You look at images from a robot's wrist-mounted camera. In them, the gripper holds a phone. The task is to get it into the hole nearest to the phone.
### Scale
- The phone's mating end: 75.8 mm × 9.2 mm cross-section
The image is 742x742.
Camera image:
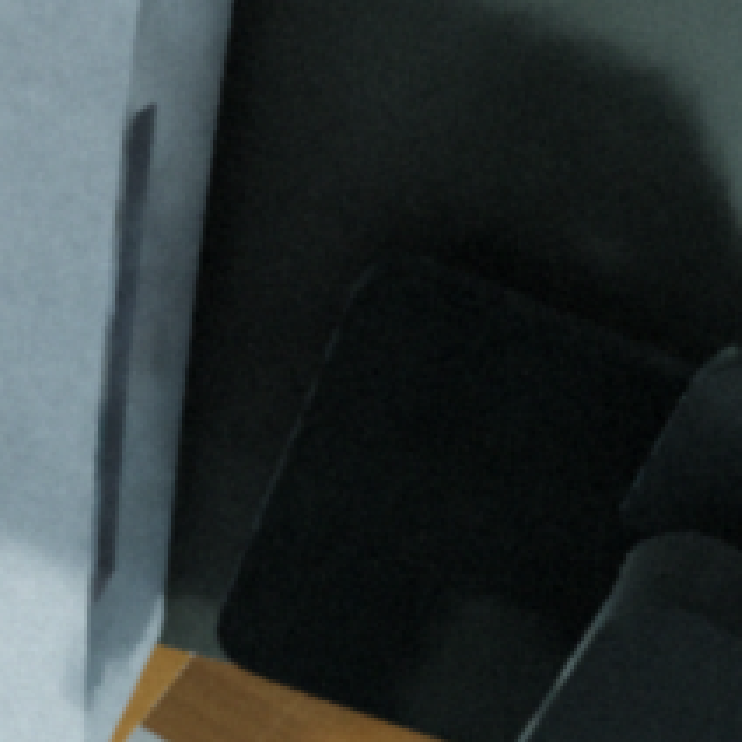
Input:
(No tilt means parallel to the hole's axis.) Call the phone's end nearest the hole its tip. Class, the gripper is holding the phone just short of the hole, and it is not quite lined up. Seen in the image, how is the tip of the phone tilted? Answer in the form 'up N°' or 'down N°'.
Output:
up 9°
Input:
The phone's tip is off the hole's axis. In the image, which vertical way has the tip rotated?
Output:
Up
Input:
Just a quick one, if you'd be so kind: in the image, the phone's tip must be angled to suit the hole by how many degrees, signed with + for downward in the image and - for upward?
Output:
+9°
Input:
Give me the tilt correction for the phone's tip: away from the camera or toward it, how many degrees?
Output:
Away from the camera, 8°
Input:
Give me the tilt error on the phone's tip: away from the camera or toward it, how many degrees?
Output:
Toward the camera, 8°
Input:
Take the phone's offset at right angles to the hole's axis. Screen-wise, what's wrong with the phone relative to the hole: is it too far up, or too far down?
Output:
It's too far down on the screen.
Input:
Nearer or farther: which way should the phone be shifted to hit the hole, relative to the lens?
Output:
Nearer
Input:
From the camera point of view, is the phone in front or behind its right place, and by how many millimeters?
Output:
Behind, 14 mm
